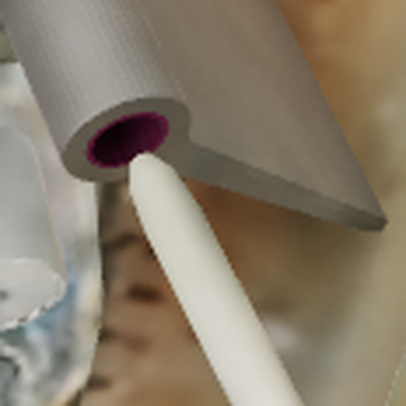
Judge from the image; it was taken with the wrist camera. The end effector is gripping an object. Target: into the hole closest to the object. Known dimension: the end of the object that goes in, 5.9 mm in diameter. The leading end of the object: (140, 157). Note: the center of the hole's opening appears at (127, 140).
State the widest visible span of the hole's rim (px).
77
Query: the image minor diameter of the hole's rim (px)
40
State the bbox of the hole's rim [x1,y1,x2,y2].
[91, 116, 163, 164]
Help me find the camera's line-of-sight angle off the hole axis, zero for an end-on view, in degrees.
58
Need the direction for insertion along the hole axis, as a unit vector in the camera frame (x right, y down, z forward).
[-0.35, -0.81, 0.48]
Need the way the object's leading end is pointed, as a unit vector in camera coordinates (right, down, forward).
[-0.40, -0.81, 0.43]
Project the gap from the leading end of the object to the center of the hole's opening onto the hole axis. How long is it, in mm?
6.1 mm
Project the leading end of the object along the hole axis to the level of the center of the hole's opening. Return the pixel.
(119, 109)
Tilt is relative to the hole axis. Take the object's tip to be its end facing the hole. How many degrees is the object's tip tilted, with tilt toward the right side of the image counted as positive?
-3°
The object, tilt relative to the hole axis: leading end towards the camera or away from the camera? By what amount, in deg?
3° towards
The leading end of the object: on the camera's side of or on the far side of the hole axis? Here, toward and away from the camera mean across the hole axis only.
Camera's side
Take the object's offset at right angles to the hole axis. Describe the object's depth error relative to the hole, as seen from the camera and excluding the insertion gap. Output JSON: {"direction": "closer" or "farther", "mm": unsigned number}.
{"direction": "closer", "mm": 6.0}
